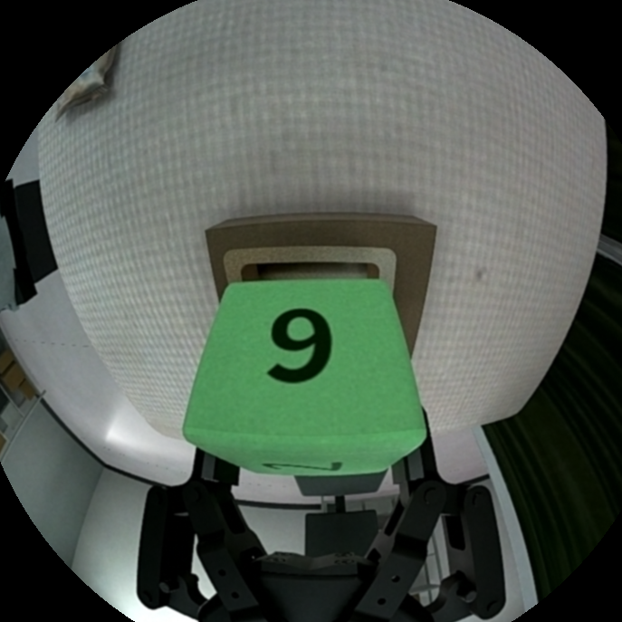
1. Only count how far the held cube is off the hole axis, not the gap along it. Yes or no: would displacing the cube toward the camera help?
No

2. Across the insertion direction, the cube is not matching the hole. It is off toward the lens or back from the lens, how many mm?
Toward the lens, 5.5 mm.

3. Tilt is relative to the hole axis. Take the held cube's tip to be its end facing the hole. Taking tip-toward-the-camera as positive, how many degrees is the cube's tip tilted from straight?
16 degrees
